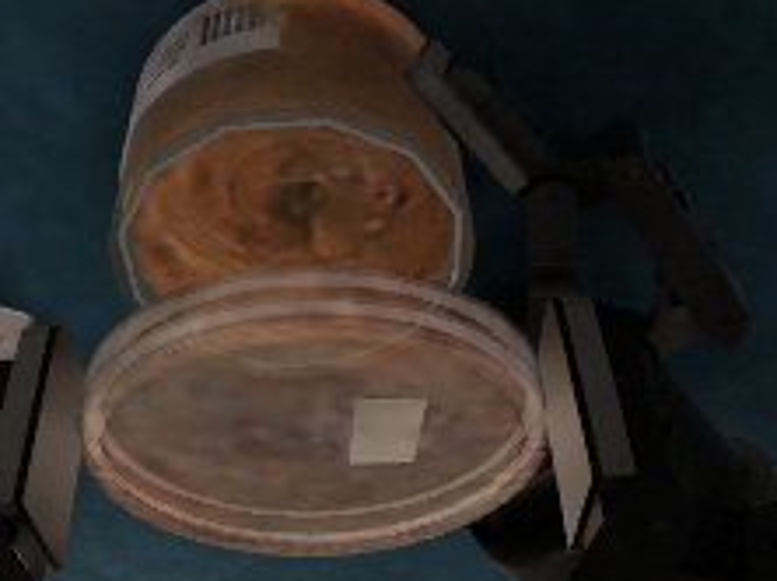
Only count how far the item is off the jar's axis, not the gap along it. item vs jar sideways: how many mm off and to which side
4 mm, right
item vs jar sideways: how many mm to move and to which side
4 mm, left
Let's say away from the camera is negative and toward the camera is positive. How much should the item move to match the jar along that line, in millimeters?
-5 mm
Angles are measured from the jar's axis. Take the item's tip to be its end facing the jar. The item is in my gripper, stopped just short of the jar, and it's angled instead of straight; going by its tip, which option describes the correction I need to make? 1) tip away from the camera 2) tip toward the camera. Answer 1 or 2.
1
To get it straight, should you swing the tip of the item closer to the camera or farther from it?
farther
